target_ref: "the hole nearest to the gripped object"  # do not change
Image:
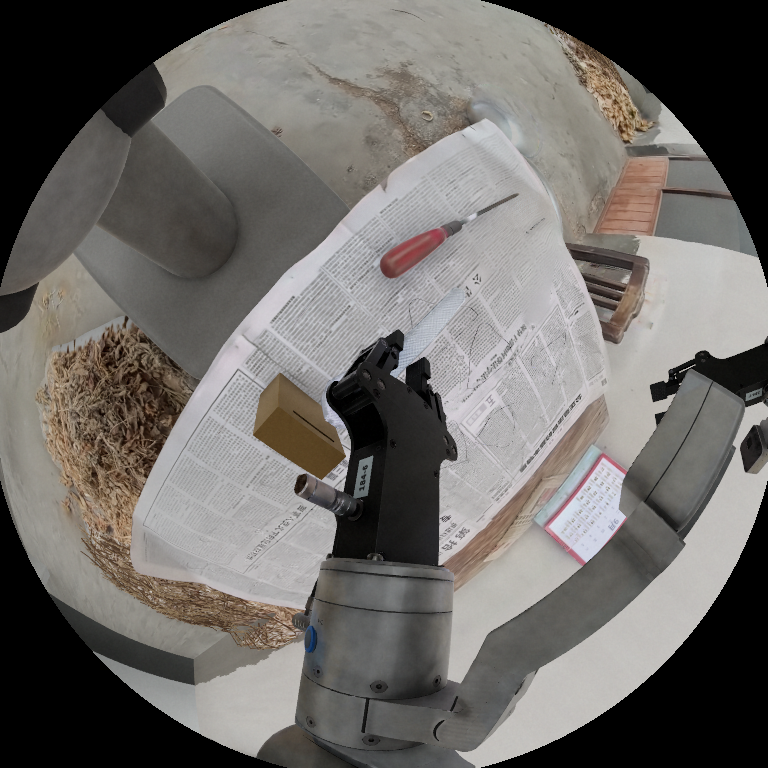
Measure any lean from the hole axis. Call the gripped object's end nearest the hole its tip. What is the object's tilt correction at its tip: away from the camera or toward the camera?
The tip needs 6° toward the camera.

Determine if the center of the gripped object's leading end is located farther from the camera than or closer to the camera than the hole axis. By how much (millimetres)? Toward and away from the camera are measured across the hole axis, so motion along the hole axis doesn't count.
Can't tell exactly from this view: somewhere between 4.0 mm farther and 15.0 mm farther. A closer look or another angle would help.

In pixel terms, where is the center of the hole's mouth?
(314, 427)

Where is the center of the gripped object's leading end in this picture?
(330, 424)

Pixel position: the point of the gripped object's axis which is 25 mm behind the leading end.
(352, 402)

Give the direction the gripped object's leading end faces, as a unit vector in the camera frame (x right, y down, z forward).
[-0.71, 0.70, 0.12]

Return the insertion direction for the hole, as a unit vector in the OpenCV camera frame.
[-0.71, 0.71, 0.02]

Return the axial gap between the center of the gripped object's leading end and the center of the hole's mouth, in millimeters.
9.3

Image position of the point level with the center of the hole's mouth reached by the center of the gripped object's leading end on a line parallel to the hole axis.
(323, 432)

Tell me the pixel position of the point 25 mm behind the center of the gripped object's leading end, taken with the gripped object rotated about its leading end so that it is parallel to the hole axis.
(352, 402)

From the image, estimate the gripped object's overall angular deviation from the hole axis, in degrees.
6
